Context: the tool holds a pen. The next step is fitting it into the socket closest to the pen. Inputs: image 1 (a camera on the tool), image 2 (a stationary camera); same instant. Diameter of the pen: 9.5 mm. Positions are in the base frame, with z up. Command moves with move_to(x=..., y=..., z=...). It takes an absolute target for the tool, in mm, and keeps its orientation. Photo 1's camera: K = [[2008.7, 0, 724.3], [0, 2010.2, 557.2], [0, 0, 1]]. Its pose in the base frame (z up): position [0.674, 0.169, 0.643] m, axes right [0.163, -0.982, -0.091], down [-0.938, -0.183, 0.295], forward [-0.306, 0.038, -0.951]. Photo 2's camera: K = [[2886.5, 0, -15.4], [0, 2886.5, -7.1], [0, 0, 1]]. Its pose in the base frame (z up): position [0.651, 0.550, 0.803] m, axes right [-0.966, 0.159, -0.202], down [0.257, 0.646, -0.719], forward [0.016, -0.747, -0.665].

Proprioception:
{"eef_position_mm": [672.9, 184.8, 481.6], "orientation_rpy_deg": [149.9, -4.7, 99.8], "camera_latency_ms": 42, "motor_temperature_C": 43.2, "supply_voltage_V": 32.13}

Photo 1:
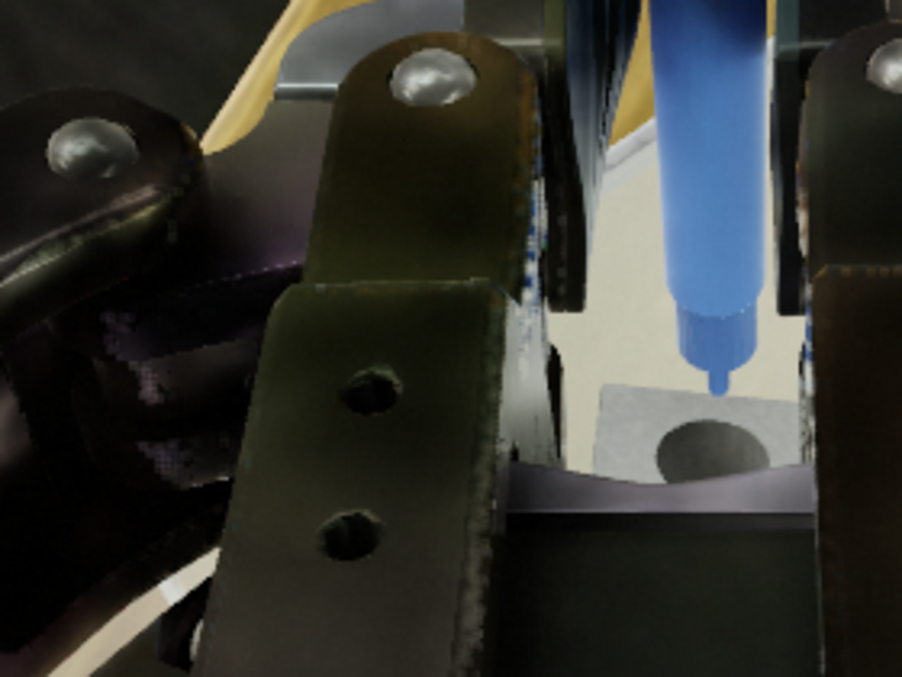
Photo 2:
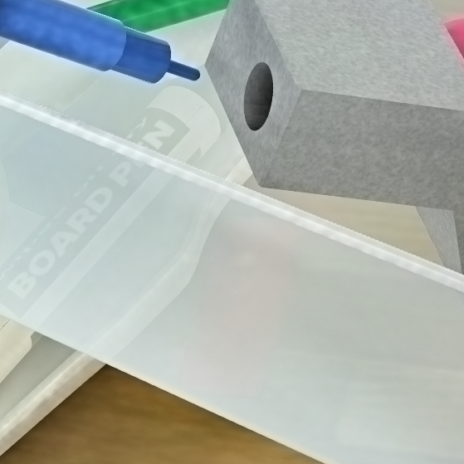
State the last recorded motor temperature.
43.2 C
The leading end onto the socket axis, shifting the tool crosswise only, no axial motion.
move_to(x=674.3, y=184.7, z=479.1)
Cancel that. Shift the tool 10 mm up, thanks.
move_to(x=672.9, y=184.8, z=491.6)
